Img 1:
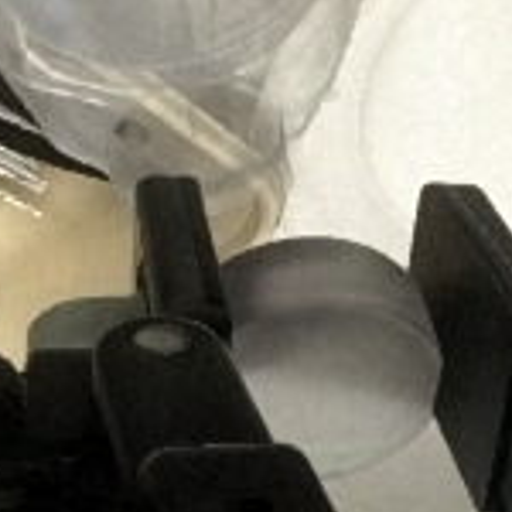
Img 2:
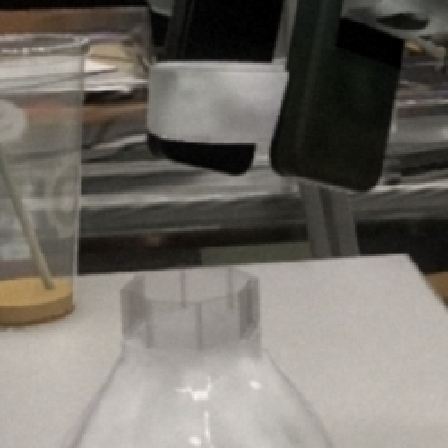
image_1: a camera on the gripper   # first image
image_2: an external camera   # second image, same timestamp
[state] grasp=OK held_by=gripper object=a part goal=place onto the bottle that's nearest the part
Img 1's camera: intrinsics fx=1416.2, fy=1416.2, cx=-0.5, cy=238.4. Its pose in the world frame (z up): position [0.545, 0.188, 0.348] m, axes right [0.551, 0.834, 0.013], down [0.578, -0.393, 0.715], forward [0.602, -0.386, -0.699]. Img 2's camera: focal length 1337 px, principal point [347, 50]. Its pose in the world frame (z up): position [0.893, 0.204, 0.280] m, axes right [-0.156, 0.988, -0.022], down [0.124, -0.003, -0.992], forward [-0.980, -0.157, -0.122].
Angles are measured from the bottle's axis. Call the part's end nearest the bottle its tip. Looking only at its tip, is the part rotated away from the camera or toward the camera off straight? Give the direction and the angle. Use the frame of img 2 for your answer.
Toward the camera, 5°
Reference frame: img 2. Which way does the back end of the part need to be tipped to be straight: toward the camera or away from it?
The back end needs to be tipped toward the camera.
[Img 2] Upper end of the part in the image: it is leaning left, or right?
right
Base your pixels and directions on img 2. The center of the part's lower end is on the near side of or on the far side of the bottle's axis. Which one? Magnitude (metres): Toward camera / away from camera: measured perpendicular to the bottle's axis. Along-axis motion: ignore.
near side, 0.0030 m
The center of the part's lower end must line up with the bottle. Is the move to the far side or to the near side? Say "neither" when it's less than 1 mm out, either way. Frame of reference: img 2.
far side
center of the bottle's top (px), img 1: [202, 198]
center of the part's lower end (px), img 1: [297, 327]
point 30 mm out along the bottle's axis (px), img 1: [230, 372]
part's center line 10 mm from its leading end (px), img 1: [311, 387]
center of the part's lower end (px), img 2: [233, 135]
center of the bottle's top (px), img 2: [189, 283]
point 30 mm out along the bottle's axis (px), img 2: [183, 115]
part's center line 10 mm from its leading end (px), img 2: [235, 77]
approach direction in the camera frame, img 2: [0.02, 0.99, 0.12]
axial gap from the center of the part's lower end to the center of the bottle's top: 0.0268 m
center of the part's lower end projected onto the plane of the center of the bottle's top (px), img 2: [238, 285]
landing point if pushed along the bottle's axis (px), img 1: [265, 173]
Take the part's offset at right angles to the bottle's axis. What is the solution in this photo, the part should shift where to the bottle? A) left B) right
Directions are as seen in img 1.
A
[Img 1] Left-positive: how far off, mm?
-8.8 mm
